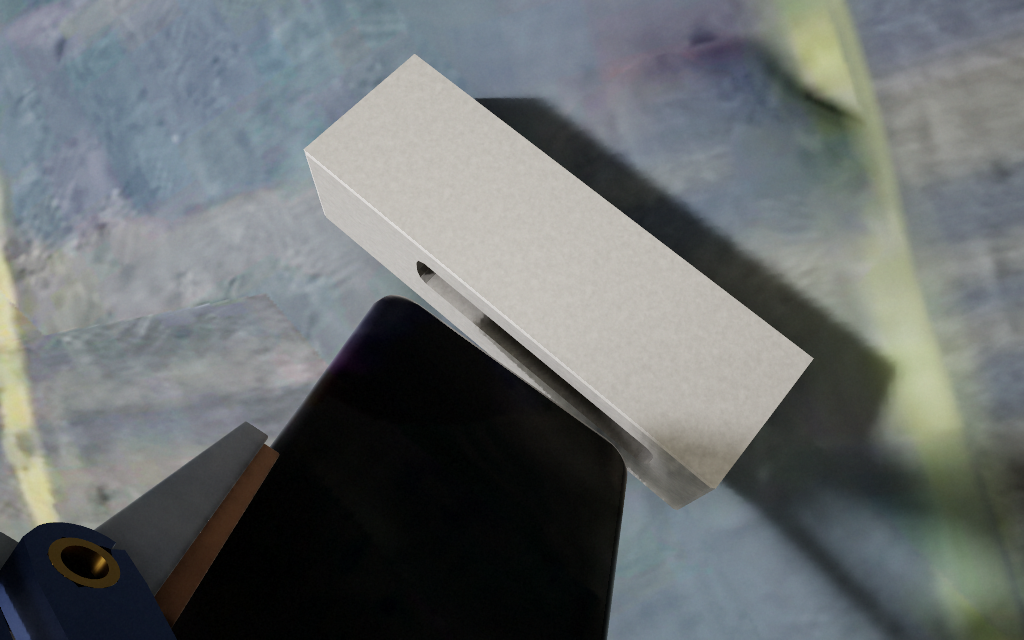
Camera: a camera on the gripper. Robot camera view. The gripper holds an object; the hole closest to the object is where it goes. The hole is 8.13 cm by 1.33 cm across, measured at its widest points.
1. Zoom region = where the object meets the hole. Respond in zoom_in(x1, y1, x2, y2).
zoom_in(250, 50, 840, 640)
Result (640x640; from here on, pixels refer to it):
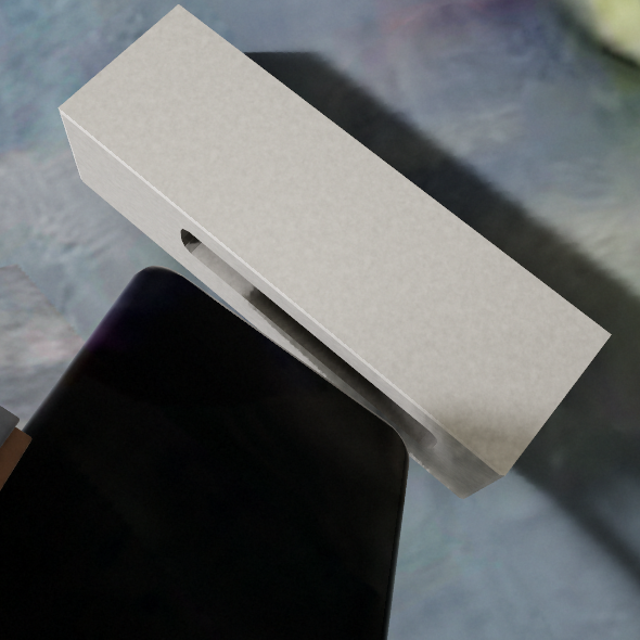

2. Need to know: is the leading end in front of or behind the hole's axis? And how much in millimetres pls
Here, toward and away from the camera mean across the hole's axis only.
in front, 2 mm

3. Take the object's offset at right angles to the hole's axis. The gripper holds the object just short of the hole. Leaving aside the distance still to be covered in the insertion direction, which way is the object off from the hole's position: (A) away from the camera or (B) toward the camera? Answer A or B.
B

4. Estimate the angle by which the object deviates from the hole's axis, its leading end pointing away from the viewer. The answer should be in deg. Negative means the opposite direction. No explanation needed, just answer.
41

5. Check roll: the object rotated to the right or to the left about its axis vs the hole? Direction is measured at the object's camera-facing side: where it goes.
right

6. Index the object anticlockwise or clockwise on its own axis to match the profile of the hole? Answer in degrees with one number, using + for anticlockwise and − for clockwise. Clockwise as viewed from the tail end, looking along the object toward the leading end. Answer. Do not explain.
14

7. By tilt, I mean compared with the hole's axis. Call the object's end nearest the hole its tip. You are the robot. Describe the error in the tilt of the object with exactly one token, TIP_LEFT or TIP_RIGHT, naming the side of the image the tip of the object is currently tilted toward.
TIP_LEFT

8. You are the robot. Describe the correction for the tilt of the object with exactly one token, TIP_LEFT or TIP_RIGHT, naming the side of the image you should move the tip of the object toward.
TIP_RIGHT
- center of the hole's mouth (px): (303, 337)
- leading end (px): (277, 358)
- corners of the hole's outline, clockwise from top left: (179, 223), (441, 440), (428, 451), (182, 246)
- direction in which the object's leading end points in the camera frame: [0.20, -0.49, 0.85]
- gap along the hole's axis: 9 mm
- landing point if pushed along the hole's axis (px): (301, 331)
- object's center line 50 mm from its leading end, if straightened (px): (130, 520)
